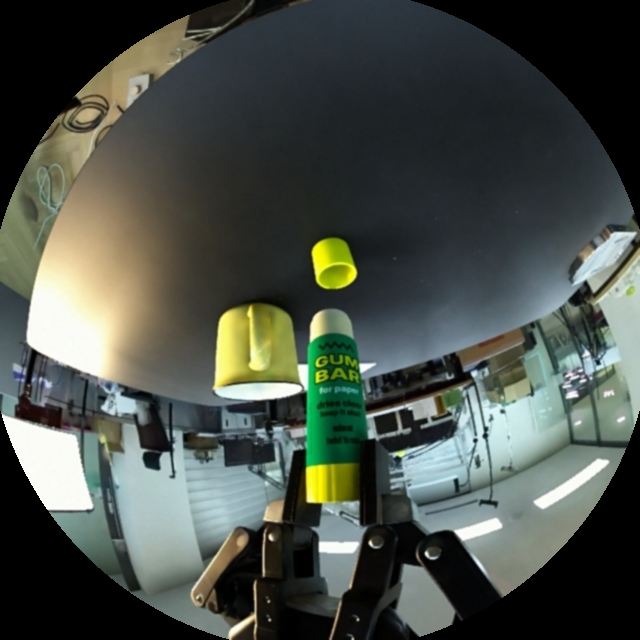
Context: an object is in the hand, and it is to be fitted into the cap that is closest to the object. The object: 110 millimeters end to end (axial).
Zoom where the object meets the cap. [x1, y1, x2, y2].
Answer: [160, 220, 410, 470]
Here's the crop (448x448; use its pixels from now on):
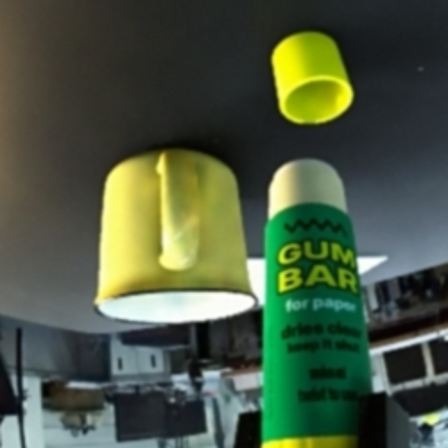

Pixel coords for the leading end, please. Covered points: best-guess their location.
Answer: (306, 181)

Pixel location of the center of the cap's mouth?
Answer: (316, 101)

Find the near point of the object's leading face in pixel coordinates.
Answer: (301, 157)

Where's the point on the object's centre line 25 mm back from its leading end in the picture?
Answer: (309, 234)

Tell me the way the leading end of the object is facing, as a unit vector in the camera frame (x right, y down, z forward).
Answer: [-0.01, -0.71, 0.70]

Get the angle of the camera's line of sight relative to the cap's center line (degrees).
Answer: 52

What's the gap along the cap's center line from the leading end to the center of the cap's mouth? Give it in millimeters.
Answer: 35.2 mm

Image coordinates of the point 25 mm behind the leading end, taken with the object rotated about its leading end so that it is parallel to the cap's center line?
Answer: (317, 243)

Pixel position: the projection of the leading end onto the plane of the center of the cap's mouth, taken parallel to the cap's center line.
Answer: (291, 109)

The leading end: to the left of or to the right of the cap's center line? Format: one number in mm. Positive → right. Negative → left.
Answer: -10.9

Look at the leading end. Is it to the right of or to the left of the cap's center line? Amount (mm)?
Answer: 10.9 mm left

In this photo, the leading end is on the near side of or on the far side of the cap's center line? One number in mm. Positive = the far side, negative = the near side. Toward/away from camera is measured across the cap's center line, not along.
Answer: 1.5

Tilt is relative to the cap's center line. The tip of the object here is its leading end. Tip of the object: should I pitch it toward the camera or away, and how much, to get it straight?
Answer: Toward, 17°

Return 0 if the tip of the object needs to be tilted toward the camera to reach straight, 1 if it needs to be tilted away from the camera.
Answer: 0
